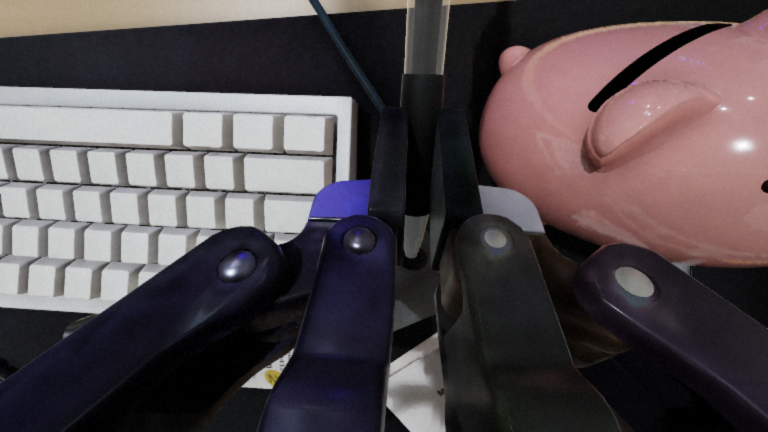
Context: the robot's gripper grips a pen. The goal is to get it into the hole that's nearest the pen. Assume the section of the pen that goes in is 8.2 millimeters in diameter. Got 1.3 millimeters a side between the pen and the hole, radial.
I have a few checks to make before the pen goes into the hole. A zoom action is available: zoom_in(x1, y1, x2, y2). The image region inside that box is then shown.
zoom_in(350, 170, 520, 340)
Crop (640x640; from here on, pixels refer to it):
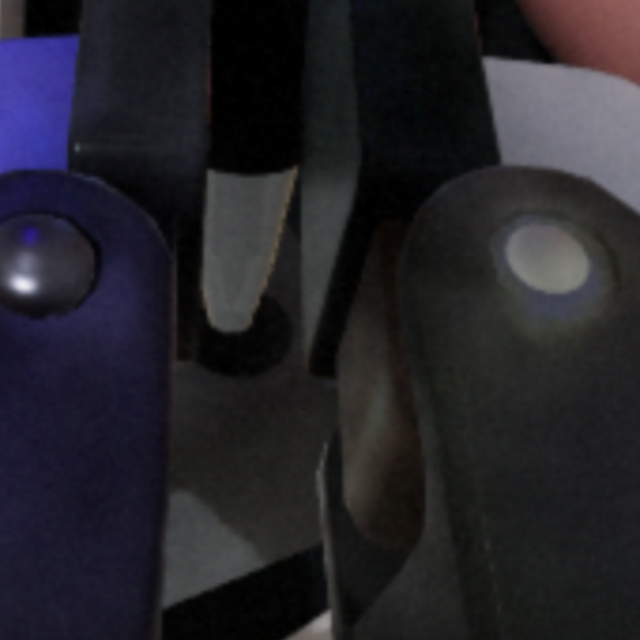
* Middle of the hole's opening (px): [235, 329]
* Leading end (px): [229, 321]
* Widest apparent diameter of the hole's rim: 116 px
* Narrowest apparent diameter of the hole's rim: 91 px
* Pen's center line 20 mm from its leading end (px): [243, 115]
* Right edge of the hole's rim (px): [293, 337]
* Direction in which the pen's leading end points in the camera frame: [-0.02, 0.90, 0.44]
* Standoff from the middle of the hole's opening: 0.5 cm
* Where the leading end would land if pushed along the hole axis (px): [225, 357]

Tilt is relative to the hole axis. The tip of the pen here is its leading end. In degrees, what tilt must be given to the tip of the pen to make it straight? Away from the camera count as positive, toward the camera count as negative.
+18°

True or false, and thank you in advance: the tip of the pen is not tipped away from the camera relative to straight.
True

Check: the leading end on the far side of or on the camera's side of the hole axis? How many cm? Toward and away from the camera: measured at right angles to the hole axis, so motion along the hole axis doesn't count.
Camera's side, 0.3 cm

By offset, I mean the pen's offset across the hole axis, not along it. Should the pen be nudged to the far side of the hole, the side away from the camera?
Yes
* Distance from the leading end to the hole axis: 0.4 cm
